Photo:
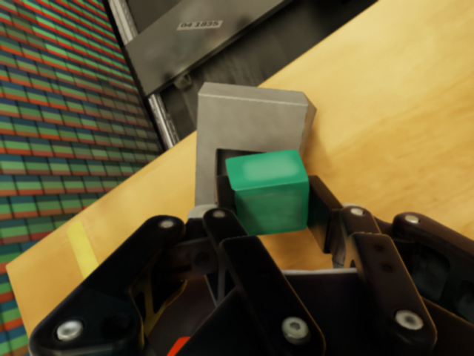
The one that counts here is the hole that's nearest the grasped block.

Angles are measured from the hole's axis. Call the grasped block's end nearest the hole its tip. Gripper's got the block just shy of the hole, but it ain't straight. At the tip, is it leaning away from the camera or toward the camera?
Toward
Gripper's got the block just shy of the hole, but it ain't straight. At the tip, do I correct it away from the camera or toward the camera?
Away
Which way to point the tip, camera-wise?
Away from the camera.
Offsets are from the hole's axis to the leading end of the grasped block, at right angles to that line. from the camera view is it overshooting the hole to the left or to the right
to the right
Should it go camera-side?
No.
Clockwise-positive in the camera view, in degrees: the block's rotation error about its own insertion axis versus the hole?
-10°
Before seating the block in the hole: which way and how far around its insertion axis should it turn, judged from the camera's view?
clockwise 10°
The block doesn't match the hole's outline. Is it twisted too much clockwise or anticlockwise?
anticlockwise
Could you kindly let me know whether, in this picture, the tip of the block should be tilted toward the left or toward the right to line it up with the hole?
The tip should be tilted toward the right.
